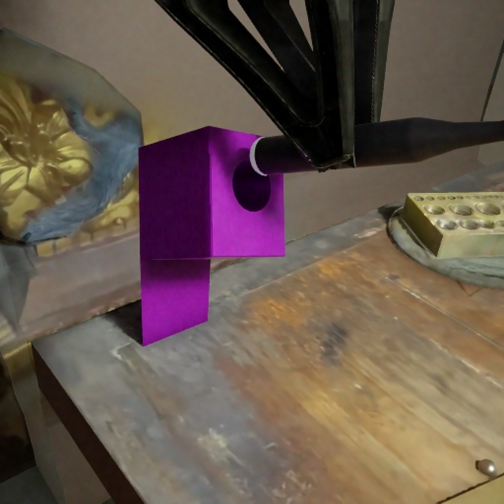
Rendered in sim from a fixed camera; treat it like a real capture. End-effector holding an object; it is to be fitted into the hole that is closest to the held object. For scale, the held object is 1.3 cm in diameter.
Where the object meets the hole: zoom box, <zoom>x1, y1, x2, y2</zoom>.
<zoom>170, 60, 330, 220</zoom>
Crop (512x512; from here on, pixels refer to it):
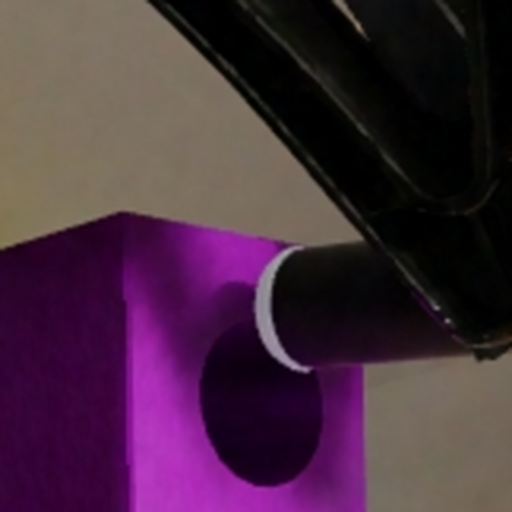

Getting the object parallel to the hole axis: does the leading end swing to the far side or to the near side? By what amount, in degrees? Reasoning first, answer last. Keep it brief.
Leading end at [282, 311]
10 mm back along its center line: [356, 303]
If it were straight, that would be at [349, 296]
The difference has a component of 6.9 px to the far side
At about 6.59 px/mm, that's 6.9 / 6.59 = 1.0 mm
Its tail end leans asin(1.0 / 10) = 6° that way, so its leading end points to the near side
So: 6° to the far side

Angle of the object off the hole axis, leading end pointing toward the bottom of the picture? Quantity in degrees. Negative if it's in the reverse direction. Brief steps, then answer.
Leading end at [282, 311]
10 mm back along its center line: [356, 303]
If it were straight, that would be at [349, 296]
The difference has a component of 8.1 px toward the bottom of the picture
At about 9.73 px/mm, that's 8.1 / 9.73 = 0.8 mm
Its tail end leans asin(0.8 / 10) = 5° that way, so its leading end points toward the top of the picture
So: -5

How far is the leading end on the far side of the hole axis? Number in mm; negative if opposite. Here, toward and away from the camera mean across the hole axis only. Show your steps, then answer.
Leading end at [282, 311], hole at [263, 403]
Gap along the axis ≈ 7.7 mm
Pushed straight in, it lands at [235, 322]
Its miss has a component of 12.1 px to the near side
Scale that way ≈ 6.51 px/mm
Offset = 12.1 / 6.51 = 1.9 mm
So: -1.9

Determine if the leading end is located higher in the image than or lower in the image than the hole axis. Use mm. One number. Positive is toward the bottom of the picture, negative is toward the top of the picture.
-9.5
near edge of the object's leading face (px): [247, 317]
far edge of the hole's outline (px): [321, 391]
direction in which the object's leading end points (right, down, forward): [-0.76, -0.03, 0.65]
